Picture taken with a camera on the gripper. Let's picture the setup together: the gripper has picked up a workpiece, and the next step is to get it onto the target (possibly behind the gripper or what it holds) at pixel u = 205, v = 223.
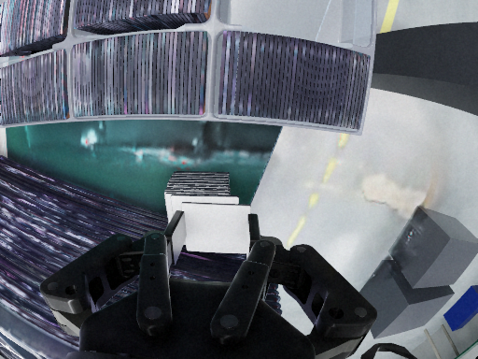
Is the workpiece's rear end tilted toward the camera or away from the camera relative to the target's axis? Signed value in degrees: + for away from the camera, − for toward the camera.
+2
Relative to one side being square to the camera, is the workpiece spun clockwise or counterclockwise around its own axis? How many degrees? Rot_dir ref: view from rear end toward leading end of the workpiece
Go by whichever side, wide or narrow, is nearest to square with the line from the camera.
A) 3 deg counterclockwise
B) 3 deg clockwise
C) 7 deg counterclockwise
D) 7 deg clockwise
C
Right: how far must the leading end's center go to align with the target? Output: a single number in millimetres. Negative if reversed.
-8.3
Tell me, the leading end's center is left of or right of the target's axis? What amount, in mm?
8.3 mm right
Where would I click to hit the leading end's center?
(216, 228)
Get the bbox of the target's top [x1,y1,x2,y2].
[169, 195, 239, 247]
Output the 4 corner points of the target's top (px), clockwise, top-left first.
(169, 195), (239, 196), (238, 247), (177, 245)
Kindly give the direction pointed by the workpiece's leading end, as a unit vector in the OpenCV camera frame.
[0.00, -0.45, 0.89]
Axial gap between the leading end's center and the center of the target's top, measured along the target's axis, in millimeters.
1.5 mm
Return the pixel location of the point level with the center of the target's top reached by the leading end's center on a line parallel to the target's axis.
(216, 227)
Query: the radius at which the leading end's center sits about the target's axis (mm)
8.7
